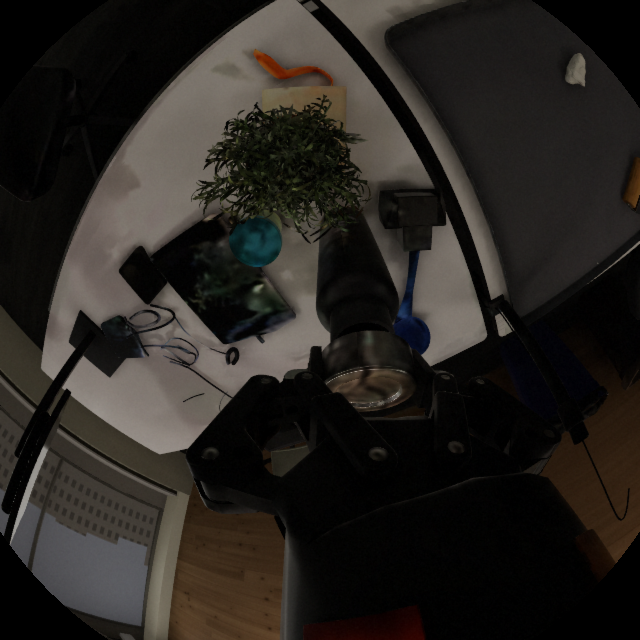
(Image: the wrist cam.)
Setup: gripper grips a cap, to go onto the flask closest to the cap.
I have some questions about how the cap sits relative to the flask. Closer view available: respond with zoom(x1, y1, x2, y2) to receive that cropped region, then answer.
zoom(260, 260, 470, 470)
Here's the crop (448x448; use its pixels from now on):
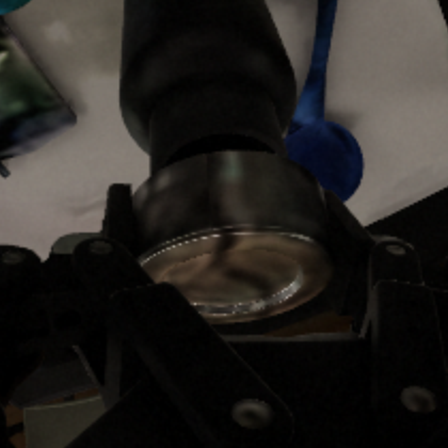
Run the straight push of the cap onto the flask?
No. Swing the cap's rear end 3 deg to the right and 9 deg toward the viewer, pivoting on its leading end. Shift the cap 0.0144 m away from the viewer. Then slide it straight on.
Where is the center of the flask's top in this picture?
(221, 182)
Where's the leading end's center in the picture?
(226, 211)
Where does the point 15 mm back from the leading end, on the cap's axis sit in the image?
(230, 257)
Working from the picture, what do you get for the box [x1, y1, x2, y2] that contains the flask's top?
[150, 126, 291, 229]
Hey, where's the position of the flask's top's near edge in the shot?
(212, 127)
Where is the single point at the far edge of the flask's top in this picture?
(228, 228)
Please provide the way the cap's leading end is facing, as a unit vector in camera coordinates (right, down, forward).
[0.02, -0.74, 0.67]
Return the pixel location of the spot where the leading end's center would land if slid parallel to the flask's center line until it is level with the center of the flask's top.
(216, 150)
